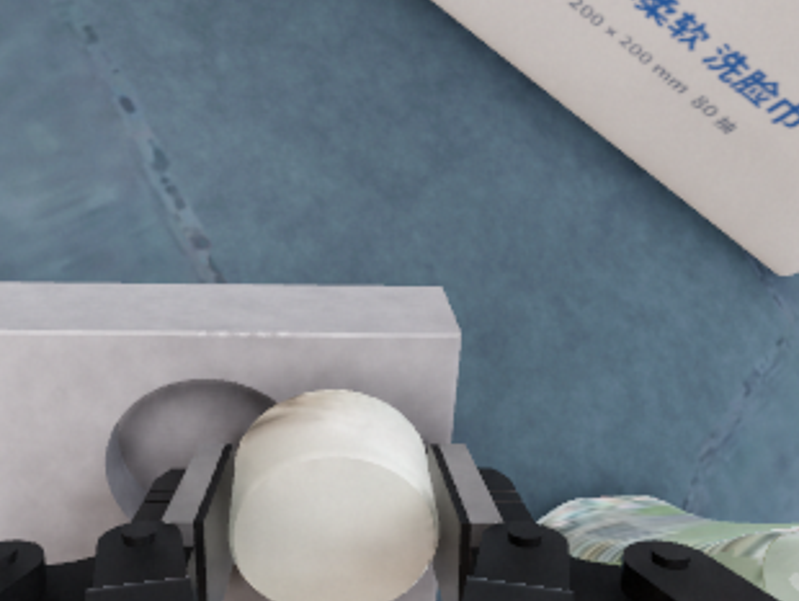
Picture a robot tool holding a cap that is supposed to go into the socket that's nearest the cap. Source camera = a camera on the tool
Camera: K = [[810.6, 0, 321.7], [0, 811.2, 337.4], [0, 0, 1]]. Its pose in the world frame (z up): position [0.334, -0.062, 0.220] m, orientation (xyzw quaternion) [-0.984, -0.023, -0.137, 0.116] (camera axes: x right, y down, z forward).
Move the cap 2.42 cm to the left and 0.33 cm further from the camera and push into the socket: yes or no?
Yes. It's already straight, so go ahead.

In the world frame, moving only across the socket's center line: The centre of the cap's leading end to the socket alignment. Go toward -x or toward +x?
-x

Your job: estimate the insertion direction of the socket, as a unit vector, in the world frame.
[0.19, 0.62, -0.76]

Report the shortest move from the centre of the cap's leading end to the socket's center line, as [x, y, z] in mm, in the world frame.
[-23.4, -1.4, -7.1]

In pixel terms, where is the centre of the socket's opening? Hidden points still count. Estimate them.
[210, 471]

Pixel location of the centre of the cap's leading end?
[330, 474]

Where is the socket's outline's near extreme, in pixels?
[213, 379]

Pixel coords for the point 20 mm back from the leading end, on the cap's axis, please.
[334, 540]

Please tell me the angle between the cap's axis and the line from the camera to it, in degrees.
36 degrees

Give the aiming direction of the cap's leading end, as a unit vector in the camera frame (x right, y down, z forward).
[-0.02, -0.44, 0.90]

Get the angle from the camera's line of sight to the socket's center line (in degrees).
35 degrees

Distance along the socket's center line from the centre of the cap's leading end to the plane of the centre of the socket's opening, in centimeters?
0.30 cm

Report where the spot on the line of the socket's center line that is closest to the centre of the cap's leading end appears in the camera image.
[208, 479]

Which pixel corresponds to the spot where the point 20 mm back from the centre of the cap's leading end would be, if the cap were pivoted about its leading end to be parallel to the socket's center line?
[333, 538]

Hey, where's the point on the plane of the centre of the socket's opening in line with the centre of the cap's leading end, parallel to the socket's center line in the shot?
[330, 465]
